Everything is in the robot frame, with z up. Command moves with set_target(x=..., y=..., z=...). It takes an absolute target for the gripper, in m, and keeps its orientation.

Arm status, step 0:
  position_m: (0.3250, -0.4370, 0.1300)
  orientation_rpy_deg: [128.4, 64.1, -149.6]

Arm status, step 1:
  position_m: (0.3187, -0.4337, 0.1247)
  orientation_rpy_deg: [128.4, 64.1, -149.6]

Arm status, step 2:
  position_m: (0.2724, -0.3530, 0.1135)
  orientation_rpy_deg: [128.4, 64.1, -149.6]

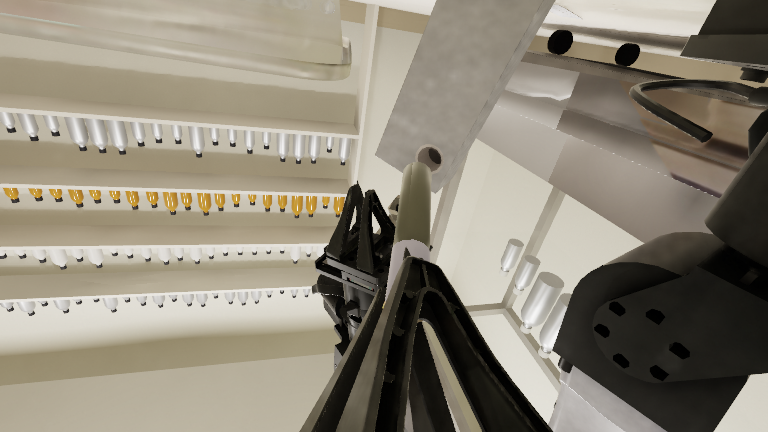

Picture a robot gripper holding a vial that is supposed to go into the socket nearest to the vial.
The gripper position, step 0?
(0.3250, -0.4370, 0.1300)

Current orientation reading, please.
[128.4, 64.1, -149.6]

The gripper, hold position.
set_target(x=0.2724, y=-0.3530, z=0.1135)
